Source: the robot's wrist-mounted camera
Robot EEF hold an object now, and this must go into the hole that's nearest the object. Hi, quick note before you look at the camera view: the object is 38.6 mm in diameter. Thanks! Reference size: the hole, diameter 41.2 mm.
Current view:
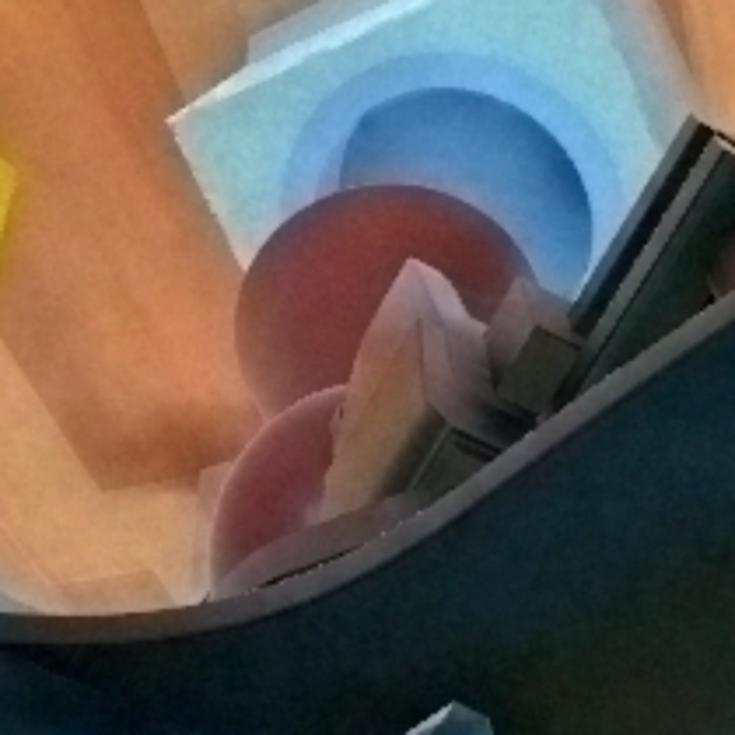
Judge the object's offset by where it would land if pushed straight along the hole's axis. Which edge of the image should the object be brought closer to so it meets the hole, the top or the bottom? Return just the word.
top

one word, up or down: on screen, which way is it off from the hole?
down

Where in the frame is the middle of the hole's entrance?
(450, 226)

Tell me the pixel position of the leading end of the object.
(390, 331)

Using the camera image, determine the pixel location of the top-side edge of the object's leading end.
(389, 180)

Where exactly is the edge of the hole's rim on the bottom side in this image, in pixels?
(449, 356)

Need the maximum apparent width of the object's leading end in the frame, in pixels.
311

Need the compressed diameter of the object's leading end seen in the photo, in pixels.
289

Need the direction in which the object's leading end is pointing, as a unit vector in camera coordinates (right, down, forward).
[0.00, -0.40, 0.91]

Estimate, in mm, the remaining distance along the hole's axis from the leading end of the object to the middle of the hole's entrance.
35 mm

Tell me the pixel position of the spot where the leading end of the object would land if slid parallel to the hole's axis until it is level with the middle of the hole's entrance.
(451, 238)
